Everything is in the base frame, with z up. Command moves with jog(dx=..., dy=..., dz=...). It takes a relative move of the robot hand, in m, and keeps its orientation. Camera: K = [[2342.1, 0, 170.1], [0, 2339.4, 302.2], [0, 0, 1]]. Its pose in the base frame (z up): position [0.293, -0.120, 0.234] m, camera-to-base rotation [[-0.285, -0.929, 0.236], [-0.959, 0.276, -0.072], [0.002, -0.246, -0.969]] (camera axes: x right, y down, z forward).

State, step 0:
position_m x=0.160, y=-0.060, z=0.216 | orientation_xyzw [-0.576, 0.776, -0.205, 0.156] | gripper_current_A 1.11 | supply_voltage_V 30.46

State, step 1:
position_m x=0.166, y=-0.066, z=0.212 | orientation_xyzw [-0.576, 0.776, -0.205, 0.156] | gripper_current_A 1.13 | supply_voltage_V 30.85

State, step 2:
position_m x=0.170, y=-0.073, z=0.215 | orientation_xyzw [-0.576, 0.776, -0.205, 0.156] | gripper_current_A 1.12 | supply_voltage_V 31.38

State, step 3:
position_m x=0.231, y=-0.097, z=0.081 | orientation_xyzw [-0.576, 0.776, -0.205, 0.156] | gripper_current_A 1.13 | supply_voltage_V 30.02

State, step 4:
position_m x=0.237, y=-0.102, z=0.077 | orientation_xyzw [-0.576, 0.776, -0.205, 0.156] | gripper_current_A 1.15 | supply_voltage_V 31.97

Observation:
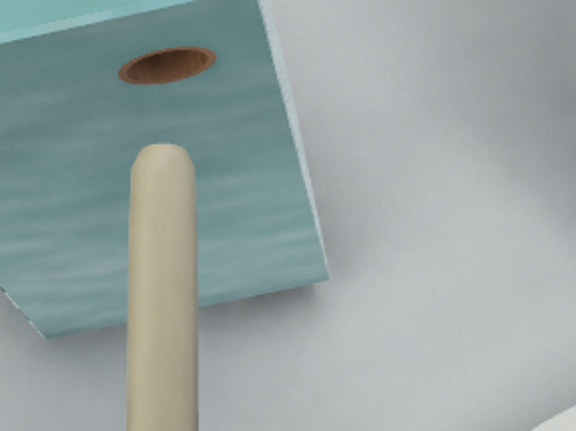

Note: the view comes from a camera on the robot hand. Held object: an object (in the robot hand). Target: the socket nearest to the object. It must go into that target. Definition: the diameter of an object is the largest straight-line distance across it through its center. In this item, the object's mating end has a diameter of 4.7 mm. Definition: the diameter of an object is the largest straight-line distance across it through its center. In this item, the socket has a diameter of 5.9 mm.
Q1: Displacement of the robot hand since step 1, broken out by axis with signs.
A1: x=0.071, y=-0.036, z=-0.135
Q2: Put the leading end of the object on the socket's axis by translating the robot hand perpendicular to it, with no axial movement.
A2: jog(dx=0.000, dy=-0.002, dz=-0.003)
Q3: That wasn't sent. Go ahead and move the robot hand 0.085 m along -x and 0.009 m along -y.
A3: jog(dx=-0.085, dy=-0.009, dz=0.000)
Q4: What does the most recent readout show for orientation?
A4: [-0.576, 0.776, -0.205, 0.156]
